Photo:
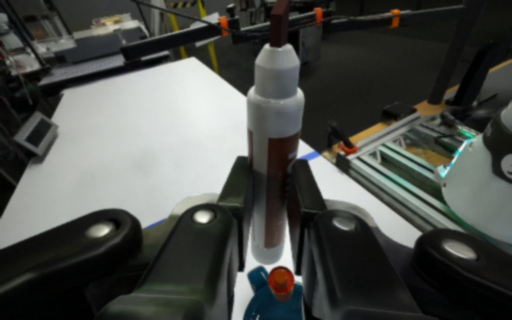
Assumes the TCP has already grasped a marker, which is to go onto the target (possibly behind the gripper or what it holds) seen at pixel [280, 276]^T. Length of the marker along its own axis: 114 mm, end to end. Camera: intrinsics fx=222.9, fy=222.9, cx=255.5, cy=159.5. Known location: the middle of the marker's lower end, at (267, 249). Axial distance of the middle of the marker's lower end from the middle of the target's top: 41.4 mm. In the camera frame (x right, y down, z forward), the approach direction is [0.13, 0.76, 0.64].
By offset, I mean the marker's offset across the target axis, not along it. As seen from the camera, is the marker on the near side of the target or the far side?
near
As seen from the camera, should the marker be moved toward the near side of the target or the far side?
far
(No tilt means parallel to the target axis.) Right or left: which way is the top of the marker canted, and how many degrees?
Right, 7 degrees
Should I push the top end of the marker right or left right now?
Left
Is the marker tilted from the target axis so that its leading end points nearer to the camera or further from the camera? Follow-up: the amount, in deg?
Further, 1 deg
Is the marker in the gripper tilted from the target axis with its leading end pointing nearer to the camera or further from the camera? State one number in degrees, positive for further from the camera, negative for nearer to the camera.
1
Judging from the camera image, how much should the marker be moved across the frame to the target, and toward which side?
5 mm toward the right
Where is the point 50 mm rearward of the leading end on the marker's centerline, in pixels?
(270, 188)
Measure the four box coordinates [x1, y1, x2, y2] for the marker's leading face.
[250, 234, 283, 265]
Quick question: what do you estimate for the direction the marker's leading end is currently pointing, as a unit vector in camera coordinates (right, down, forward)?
[0.00, 0.76, 0.65]
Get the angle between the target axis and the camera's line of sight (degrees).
22 deg
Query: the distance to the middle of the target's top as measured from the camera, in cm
17.2 cm
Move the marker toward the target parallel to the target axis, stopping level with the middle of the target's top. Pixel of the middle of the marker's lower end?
(273, 279)
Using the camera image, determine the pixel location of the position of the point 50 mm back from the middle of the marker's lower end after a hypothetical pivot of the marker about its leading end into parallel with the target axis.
(255, 188)
